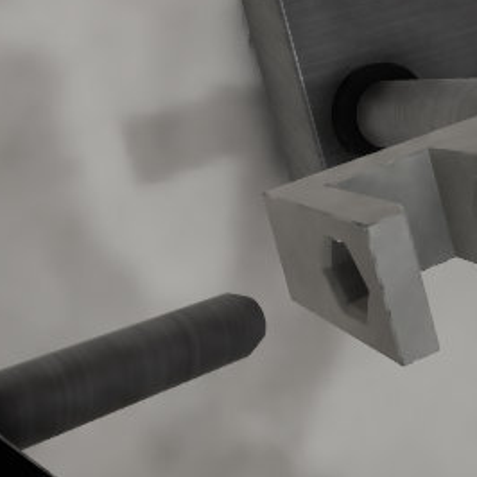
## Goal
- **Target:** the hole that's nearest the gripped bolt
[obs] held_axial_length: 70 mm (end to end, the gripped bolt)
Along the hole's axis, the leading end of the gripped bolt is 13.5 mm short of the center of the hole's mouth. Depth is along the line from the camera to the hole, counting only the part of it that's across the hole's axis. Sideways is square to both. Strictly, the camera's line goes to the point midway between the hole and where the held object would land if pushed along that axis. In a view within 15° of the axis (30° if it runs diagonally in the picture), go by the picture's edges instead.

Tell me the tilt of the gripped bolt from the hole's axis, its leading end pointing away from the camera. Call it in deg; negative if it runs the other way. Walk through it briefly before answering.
If it were straight, the gripped bolt would be seen about 75° from end-on
It's seen about 52° from end-on
Its tail end leans 75 - 52 = 23° towards the camera, so its leading end points away from the camera
=> +23
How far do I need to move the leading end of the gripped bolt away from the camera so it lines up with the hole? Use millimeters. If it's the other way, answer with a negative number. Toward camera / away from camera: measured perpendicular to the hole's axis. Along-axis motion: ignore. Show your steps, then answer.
Leading end at [251, 318], hole at [343, 278]
Gap along the axis ≈ 13.5 mm
Pushed straight in, it lands at [344, 280]
Its miss has a component of 0.3 px towards the camera
Scale that way ≈ 2.92 px/mm
Offset = 0.3 / 2.92 = 0.1 mm
=> +0.1
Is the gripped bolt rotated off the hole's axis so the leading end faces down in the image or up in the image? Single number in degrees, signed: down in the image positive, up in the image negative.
+1
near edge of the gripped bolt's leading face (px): [267, 312]
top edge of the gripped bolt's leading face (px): [241, 292]
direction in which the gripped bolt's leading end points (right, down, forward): [0.79, -0.10, 0.61]
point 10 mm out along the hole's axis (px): [275, 305]
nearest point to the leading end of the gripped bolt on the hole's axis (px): [250, 315]
